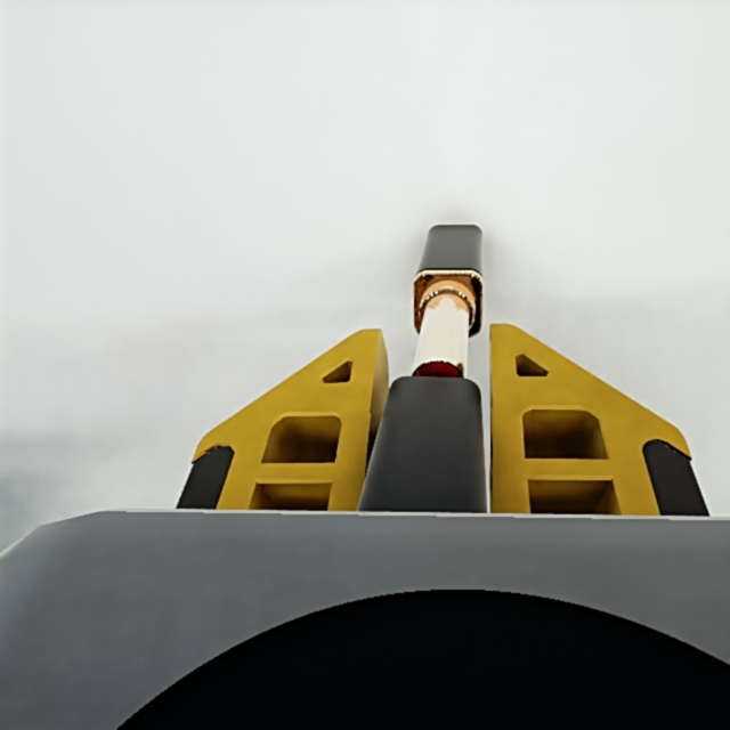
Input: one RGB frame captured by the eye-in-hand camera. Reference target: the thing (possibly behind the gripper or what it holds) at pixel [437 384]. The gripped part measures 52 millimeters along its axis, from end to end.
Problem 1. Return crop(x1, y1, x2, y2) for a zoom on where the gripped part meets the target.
crop(260, 280, 520, 540)
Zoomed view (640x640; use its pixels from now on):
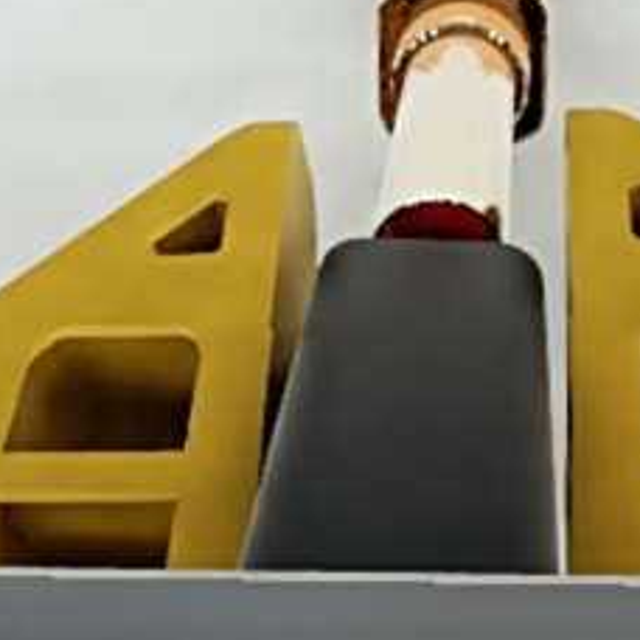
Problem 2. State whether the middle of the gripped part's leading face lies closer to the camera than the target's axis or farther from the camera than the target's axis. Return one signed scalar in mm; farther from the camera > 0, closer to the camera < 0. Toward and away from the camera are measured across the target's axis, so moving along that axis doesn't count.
4.5
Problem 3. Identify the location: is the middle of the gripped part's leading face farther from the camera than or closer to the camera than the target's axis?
Farther
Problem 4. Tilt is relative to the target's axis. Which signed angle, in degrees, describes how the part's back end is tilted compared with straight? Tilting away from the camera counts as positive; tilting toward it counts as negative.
-4°
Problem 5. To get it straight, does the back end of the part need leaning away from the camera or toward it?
Away from the camera
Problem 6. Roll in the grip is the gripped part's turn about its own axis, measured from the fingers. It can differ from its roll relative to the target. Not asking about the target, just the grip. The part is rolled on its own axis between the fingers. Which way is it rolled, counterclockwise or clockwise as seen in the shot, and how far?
Clockwise, 3°
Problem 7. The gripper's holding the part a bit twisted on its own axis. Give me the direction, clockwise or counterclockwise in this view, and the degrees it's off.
Clockwise, 3°
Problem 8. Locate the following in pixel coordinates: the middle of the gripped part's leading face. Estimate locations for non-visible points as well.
(428, 343)
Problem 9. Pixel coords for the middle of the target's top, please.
(436, 259)
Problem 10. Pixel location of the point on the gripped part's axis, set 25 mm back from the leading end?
(408, 544)
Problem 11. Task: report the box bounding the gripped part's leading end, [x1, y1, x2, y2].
[316, 235, 546, 449]
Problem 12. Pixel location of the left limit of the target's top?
(367, 250)
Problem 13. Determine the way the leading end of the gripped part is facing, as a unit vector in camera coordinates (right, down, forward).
[0.13, -0.35, 0.93]
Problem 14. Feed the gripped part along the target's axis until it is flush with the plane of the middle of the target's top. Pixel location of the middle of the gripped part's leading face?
(431, 318)
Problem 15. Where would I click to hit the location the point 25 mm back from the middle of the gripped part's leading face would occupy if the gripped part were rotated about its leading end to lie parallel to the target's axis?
(399, 571)
